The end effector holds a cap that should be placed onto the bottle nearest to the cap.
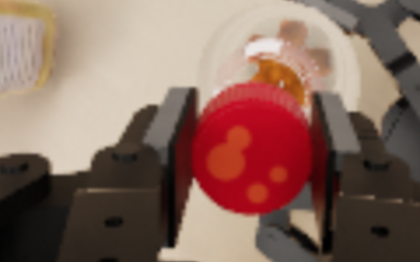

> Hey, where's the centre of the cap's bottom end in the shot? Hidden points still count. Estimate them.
(252, 136)
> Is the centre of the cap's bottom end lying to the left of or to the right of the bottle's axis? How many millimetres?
Left, 3.1 mm
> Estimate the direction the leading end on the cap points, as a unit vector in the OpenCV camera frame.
[-0.01, -0.14, 0.99]
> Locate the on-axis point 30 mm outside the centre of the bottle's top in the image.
(260, 110)
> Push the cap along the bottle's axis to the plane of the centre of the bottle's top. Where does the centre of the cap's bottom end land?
(254, 131)
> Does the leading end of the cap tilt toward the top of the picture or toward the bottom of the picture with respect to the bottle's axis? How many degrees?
Up, 12.0°
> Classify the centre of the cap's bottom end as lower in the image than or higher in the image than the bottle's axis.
Lower
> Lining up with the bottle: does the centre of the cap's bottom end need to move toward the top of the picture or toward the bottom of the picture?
Up
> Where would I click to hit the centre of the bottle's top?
(266, 99)
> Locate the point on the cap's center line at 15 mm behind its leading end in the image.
(252, 159)
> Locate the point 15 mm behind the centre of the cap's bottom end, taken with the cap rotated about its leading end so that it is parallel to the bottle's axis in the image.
(248, 145)
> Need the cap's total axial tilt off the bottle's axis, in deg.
12.4°
